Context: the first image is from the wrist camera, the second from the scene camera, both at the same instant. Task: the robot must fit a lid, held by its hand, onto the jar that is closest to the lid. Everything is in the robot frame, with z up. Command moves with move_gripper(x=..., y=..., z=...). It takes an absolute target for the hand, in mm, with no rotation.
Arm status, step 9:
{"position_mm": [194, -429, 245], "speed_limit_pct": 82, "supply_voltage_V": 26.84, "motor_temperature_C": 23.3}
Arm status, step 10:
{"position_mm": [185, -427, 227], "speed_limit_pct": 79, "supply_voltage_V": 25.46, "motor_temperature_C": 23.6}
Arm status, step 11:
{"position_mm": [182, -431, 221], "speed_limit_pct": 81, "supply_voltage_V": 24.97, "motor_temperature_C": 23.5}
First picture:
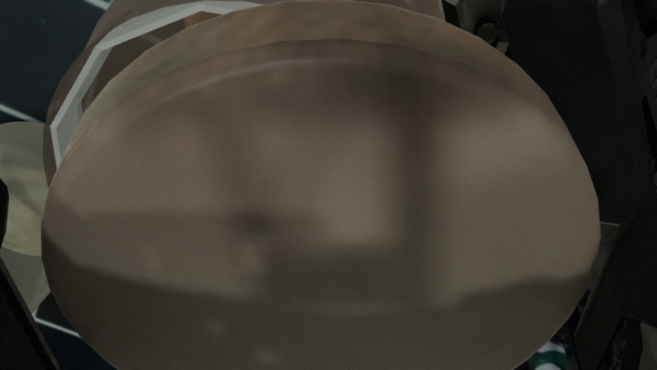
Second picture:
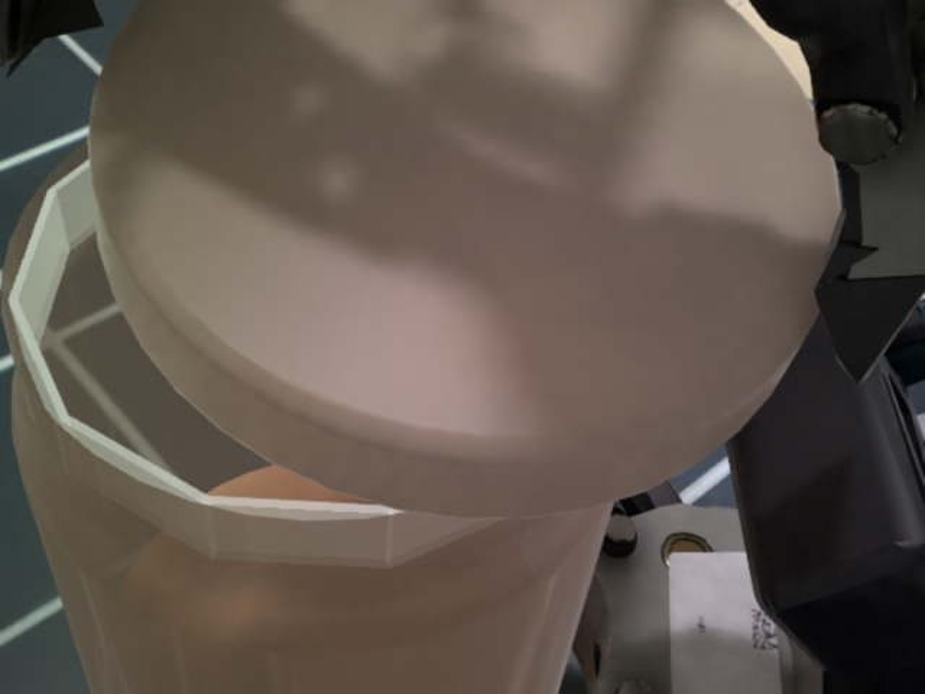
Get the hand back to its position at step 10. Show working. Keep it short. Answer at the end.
Now at [182, -431, 221]
Move by [3, 4, 6]
x: 182 + 3 = 185
y: -431 + 4 = -427
z: 221 + 6 = 227
=> move_gripper(x=185, y=-427, z=227)
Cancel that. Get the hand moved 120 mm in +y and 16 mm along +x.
move_gripper(x=198, y=-311, z=221)
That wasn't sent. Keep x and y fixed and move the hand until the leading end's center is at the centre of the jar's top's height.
move_gripper(x=182, y=-431, z=205)
